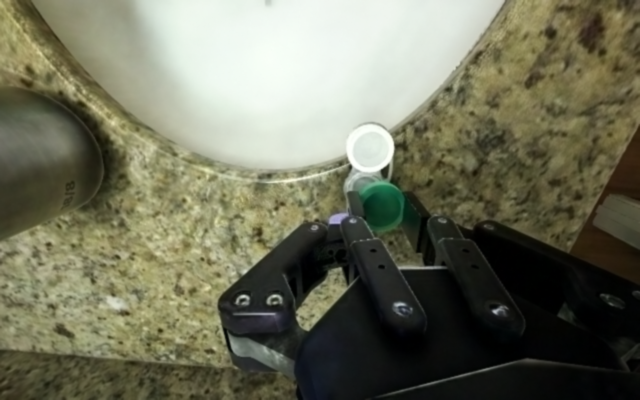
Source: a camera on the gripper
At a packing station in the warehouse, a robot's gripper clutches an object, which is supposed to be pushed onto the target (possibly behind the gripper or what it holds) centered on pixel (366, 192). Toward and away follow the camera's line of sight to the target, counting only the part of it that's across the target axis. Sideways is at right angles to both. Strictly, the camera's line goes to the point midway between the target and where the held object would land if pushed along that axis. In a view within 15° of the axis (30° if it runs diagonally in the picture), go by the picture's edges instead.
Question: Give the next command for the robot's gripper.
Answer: Swing the object's rear end 2.4° away from the camera, pivoting on its leading end. Shift the object 5 mm left and 3 mm towards the camera. Then push it straight on.

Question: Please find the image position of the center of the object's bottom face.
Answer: (378, 204)

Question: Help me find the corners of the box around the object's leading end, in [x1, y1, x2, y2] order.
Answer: [354, 181, 402, 225]

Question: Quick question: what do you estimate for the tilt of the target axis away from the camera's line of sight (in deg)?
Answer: 23.1°

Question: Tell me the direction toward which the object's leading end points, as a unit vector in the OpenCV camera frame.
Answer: [0.03, -0.35, 0.94]

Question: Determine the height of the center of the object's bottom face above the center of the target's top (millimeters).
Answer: 19 mm

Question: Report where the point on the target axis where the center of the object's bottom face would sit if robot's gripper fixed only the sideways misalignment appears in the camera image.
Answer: (370, 203)

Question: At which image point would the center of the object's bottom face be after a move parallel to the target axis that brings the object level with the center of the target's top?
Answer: (374, 192)

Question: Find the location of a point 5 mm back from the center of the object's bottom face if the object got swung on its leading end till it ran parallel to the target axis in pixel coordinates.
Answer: (380, 207)

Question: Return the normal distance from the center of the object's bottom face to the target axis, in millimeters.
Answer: 6 mm
